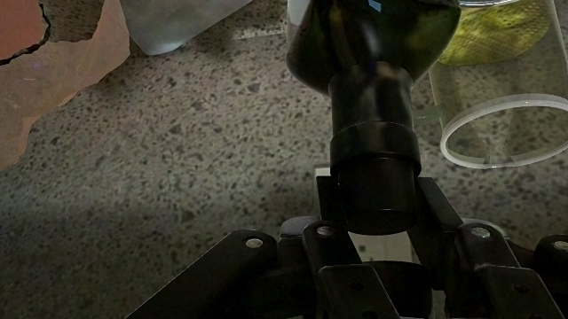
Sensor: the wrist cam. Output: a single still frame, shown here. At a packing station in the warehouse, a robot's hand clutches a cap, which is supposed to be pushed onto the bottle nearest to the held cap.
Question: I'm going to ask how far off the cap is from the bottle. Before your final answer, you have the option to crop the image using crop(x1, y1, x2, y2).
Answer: crop(320, 179, 460, 319)
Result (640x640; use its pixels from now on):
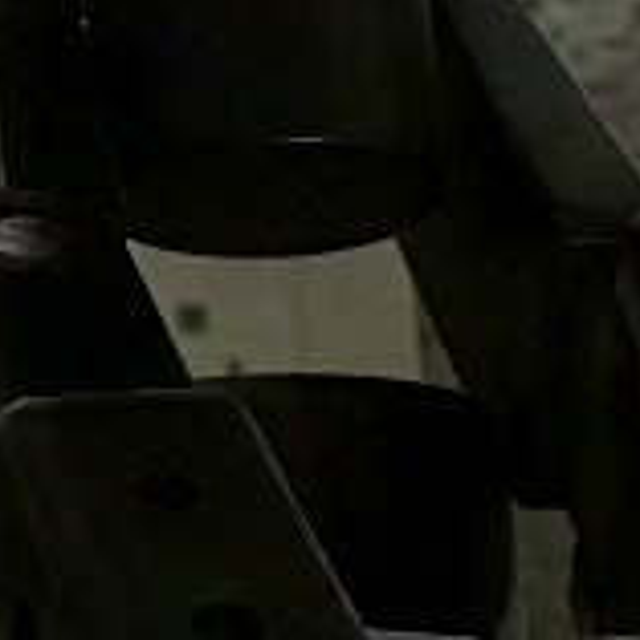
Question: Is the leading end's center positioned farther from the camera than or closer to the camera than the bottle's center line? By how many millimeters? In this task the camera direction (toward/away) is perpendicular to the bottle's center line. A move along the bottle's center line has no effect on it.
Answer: Farther, 5.4 mm
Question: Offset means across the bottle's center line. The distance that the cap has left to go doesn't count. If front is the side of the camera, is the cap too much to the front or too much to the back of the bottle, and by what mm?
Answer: Too much to the back, 5.4 mm.
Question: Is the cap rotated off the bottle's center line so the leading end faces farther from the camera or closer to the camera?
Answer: Closer
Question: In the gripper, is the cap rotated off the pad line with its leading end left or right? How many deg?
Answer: Can't tell exactly from this view: somewhere between 23 degrees left and 5 degrees right. I'd look again from closer, or from another side.
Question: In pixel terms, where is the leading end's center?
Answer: (274, 420)
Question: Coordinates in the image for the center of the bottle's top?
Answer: (265, 206)
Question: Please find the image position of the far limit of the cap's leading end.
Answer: (277, 464)
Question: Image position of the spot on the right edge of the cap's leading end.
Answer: (499, 416)
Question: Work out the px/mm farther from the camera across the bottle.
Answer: 4.8
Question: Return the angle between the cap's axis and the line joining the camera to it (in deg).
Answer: 78 degrees
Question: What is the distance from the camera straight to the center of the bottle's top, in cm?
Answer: 15.9 cm
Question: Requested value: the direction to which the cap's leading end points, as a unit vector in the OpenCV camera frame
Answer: [0.02, -0.90, 0.43]
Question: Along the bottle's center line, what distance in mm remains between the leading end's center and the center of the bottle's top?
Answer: 13.7 mm
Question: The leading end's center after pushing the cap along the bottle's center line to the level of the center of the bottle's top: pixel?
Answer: (262, 231)
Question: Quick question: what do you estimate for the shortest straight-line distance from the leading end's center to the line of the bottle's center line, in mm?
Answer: 5.4 mm
